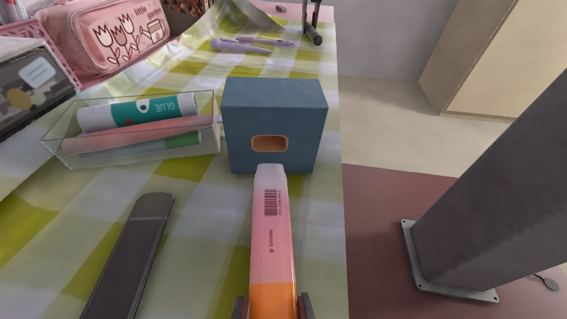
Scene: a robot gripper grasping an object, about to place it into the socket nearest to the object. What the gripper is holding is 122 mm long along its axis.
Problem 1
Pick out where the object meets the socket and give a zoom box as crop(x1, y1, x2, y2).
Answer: crop(170, 100, 360, 290)
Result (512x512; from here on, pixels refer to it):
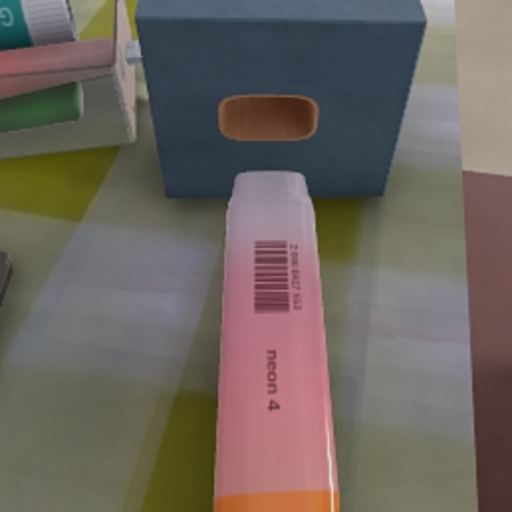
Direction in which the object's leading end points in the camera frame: [-0.06, -0.76, 0.65]
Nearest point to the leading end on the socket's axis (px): (270, 182)
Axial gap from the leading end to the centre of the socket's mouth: 28.7 mm
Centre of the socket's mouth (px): (268, 118)
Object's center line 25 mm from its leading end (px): (271, 251)
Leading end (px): (269, 181)
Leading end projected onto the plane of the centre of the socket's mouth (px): (268, 118)

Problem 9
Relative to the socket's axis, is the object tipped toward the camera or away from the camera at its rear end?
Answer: Away
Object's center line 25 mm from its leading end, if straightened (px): (271, 249)
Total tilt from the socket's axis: 2.7°
